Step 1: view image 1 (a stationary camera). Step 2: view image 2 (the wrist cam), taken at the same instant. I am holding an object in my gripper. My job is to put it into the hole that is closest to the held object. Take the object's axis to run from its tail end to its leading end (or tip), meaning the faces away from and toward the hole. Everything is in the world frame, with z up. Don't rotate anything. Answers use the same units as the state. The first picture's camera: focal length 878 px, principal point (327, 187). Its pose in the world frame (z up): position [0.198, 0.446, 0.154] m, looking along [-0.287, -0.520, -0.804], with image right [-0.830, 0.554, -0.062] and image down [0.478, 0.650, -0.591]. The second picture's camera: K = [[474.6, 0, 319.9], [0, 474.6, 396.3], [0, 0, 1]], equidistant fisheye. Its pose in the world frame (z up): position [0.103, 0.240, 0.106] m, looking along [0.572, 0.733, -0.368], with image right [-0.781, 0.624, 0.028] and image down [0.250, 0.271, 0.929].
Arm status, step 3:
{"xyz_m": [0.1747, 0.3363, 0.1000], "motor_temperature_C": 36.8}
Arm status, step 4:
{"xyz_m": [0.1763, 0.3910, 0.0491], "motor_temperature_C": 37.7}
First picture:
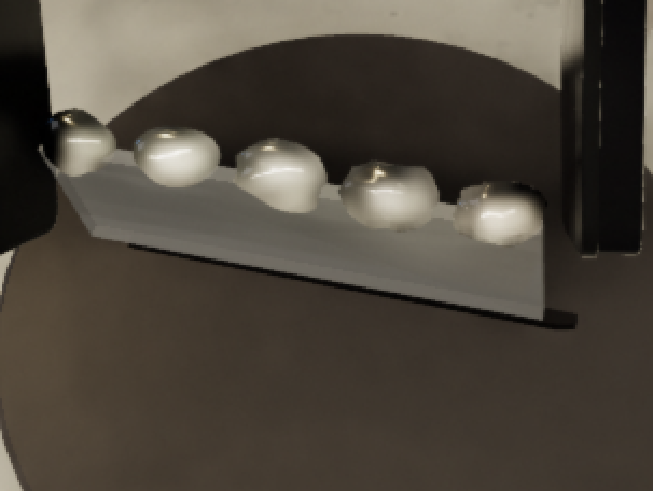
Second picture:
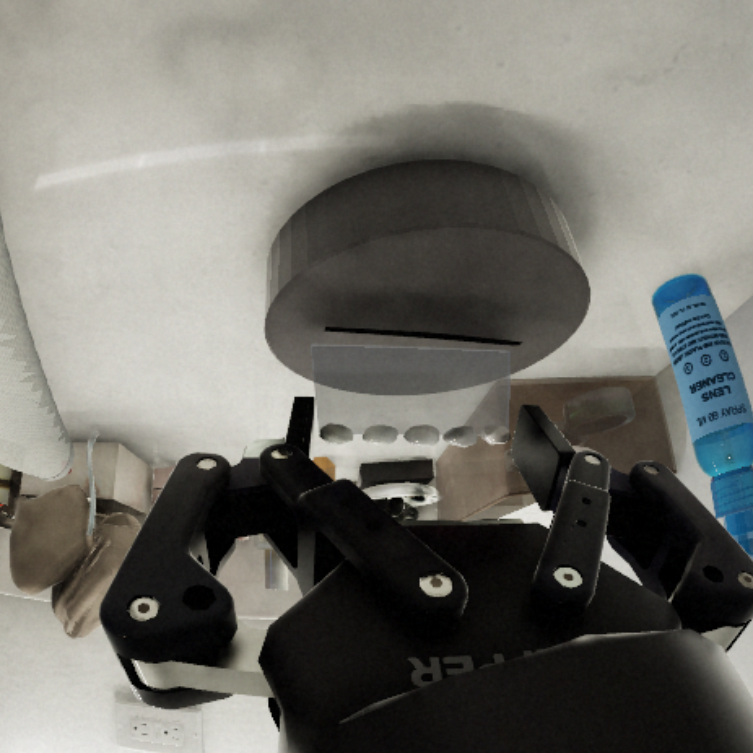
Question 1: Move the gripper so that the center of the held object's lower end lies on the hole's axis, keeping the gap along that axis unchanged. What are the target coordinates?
[0.1714, 0.3933, 0.0491]

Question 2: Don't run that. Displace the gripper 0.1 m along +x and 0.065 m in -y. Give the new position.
[0.2763, 0.3260, 0.0491]
